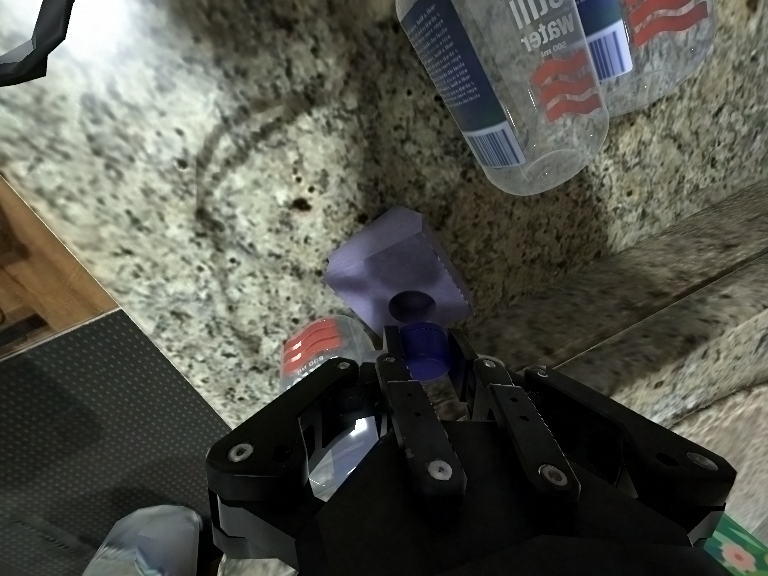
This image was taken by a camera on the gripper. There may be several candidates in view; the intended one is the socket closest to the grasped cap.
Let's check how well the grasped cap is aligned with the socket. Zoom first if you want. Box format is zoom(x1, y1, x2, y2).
zoom(330, 220, 520, 410)
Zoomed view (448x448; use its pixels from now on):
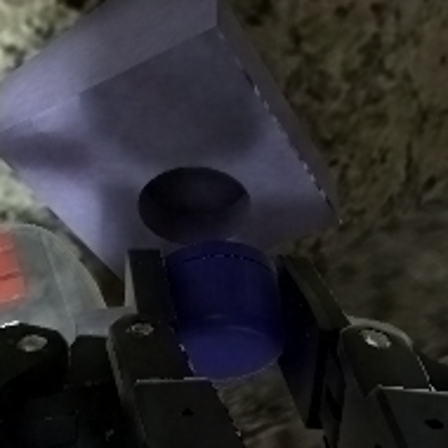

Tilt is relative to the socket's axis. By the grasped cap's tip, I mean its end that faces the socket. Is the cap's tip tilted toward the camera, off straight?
Yes.

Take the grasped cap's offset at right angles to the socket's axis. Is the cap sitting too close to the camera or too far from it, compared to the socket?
Too close

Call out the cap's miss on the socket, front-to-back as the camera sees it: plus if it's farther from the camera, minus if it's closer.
-9.4 mm

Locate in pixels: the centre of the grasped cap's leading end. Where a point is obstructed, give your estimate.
(214, 276)

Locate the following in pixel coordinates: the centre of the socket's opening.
(194, 208)

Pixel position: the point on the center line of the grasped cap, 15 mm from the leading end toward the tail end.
(219, 332)

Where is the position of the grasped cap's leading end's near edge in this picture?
(215, 239)

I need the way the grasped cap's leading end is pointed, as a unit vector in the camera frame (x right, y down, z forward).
[0.01, -0.72, 0.69]

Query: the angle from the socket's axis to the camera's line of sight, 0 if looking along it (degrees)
46

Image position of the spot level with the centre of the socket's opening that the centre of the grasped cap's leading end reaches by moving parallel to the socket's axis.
(213, 184)

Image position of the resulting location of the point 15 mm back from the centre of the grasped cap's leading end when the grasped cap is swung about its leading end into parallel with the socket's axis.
(214, 330)
